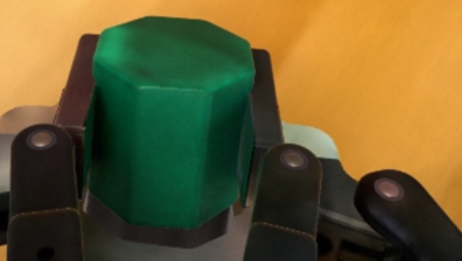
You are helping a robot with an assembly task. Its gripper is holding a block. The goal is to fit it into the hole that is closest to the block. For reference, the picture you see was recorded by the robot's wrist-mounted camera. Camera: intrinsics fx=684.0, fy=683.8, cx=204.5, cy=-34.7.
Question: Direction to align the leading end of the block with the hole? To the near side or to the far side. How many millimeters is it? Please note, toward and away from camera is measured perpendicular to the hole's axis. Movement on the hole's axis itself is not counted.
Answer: 0 mm
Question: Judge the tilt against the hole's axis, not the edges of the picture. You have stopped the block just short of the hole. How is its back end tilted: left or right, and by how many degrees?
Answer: Left, 3.1°
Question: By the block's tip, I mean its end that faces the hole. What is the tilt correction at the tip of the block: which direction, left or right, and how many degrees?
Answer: Left, 3.1°
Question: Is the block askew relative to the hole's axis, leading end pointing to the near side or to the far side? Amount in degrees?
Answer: 11.6° to the far side
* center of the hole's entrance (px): [160, 204]
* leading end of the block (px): [164, 178]
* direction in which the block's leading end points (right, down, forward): [-0.09, 0.94, 0.34]
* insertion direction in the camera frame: [-0.15, 0.98, 0.14]
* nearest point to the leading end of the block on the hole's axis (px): [164, 178]
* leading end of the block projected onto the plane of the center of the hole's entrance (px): [160, 203]
